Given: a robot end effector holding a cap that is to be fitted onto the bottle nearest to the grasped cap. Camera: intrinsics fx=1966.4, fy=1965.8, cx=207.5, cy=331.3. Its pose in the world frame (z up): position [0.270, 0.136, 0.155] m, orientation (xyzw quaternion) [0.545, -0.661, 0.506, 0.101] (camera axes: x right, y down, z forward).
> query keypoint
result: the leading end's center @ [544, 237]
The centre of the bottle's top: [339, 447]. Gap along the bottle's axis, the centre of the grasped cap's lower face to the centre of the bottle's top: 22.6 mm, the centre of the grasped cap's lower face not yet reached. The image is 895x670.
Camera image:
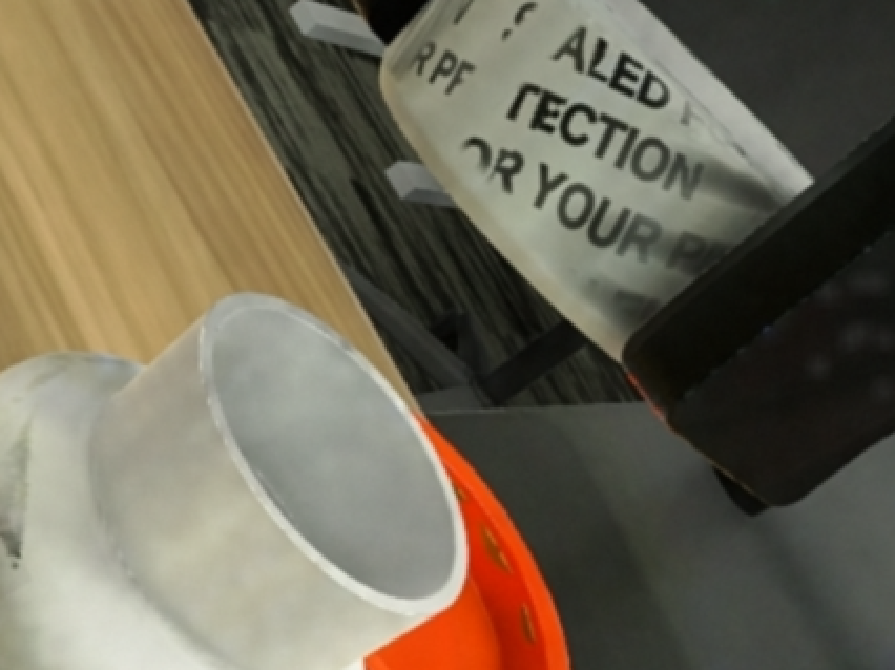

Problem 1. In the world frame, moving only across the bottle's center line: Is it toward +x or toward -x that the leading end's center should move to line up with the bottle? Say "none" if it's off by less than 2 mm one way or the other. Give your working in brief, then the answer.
Move toward the bottom of the picture ≈ 3.6 mm, along [-0.92, -0.39, 0.00]
Move further from the camera ≈ -6.3 mm, along [0.39, -0.92, 0.00]
x: 3.6 × -0.92 + -6.3 × 0.39 = -5.8 mm
Answer: -x
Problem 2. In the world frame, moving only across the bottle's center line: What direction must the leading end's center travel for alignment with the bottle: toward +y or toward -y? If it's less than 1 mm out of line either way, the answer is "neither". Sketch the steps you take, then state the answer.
Move toward the bottom of the picture ≈ 3.6 mm, along [-0.92, -0.39, 0.00]
Move further from the camera ≈ -6.3 mm, along [0.39, -0.92, 0.00]
y: 3.6 × -0.39 + -6.3 × -0.92 = 4.4 mm
Answer: +y
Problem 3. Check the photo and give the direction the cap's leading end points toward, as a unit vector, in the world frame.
[-0.17, 0.10, -0.98]
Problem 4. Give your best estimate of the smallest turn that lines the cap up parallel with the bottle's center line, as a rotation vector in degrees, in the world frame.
[-6, -10, 0]
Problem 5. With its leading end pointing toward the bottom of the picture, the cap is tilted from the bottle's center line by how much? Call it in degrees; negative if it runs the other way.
7
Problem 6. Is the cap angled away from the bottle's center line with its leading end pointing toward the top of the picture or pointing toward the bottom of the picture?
down
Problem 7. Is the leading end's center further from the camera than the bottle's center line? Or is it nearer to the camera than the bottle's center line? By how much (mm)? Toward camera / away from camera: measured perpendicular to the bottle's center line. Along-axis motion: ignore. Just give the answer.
6.3 mm further
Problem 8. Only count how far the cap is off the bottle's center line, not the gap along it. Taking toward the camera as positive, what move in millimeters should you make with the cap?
6.3 mm
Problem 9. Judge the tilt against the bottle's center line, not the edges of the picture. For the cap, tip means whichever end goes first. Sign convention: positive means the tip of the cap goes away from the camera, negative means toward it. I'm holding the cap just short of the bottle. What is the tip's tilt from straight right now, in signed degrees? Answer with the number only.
-9
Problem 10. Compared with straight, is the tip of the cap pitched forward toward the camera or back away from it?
The tip is pitched forward toward the camera.
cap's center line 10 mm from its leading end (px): [636, 149]
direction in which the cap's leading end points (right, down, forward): [-0.67, 0.68, 0.31]
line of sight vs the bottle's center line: 63 deg
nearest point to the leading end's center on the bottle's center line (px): [551, 290]
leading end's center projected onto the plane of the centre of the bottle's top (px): [340, 392]
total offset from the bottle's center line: 7.2 mm
